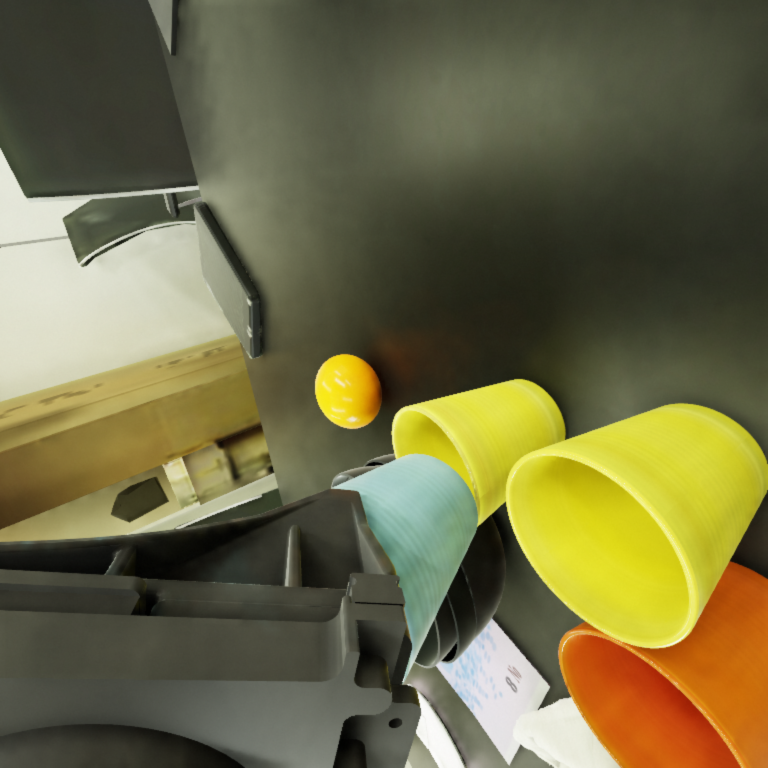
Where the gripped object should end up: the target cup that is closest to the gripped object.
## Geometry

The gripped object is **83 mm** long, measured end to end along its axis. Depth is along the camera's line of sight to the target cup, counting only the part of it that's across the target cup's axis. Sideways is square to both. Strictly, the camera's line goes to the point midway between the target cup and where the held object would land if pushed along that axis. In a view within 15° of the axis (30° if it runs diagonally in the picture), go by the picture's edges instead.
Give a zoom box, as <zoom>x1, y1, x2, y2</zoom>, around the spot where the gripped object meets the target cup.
<zoom>310, 370, 570, 630</zoom>
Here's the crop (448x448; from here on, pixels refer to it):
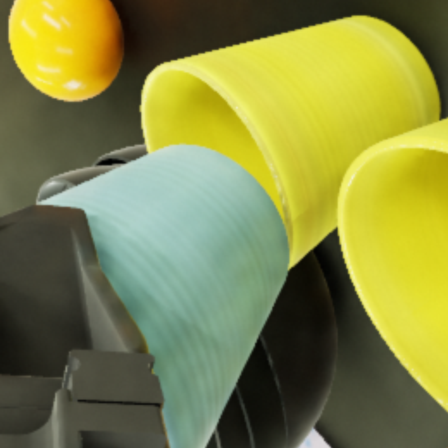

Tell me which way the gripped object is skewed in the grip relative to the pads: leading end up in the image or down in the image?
Up

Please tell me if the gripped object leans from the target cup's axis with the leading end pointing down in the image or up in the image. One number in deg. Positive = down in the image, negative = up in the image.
-9

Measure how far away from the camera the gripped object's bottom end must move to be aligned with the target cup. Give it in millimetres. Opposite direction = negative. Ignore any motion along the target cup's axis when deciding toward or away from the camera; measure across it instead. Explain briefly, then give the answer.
Leading end at (207, 226), target cup at (207, 173)
Gap along the axis ≈ 13.9 mm
Pushed straight in, it lands at (242, 206)
Its miss has a component of 15.8 px closer to the camera
Scale that way ≈ 1.44 px/mm
Offset = 15.8 / 1.44 = 11.0 mm
So: 11.0

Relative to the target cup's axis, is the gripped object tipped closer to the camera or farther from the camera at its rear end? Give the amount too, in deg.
22° closer

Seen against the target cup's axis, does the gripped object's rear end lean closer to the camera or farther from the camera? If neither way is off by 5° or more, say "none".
Closer
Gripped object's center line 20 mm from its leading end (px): (172, 260)
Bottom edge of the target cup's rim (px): (263, 278)
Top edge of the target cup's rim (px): (154, 76)
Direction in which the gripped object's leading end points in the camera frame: [0.58, -0.28, 0.77]
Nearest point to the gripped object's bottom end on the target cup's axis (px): (173, 191)
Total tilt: 24°
